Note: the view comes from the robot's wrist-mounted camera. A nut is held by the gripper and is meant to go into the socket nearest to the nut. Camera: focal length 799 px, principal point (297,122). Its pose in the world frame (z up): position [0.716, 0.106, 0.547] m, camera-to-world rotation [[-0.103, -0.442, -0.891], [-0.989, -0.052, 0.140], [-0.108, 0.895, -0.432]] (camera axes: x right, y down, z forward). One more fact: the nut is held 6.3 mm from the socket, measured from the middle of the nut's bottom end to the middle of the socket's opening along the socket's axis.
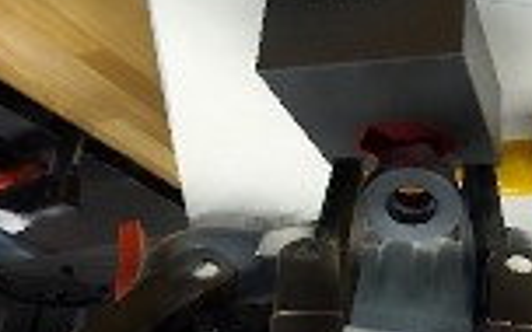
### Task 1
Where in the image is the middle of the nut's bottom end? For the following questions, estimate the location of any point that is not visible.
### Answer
(411,174)
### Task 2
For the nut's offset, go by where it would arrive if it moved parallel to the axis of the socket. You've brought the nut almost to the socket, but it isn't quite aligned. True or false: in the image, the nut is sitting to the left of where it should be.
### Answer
False
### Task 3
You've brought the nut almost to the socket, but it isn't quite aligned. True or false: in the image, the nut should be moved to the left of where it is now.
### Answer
True
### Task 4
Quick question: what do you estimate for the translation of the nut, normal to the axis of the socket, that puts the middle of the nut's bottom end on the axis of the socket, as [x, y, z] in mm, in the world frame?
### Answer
[3.1, 2.0, 0.0]
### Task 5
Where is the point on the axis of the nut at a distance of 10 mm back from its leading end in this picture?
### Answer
(411,201)
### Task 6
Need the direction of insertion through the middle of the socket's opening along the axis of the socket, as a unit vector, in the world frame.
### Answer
[0.00, 0.00, -1.00]
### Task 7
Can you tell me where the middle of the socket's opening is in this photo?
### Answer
(405,145)
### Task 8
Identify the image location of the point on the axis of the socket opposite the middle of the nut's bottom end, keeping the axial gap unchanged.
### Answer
(403,168)
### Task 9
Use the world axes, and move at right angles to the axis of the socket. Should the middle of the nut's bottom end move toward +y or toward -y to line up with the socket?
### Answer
+y
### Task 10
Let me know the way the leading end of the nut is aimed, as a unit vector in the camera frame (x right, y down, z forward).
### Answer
[0.13, -0.60, 0.79]
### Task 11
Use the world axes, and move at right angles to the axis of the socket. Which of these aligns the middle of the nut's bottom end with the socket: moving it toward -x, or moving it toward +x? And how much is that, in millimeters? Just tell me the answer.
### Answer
+x, 3.1 mm
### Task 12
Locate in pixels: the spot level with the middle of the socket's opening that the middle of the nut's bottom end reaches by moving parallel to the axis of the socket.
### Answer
(413,150)
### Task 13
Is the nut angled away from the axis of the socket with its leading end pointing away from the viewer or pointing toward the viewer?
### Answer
Away
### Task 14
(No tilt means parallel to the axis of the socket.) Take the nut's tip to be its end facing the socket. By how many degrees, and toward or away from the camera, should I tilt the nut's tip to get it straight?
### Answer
27 degrees, toward the camera.
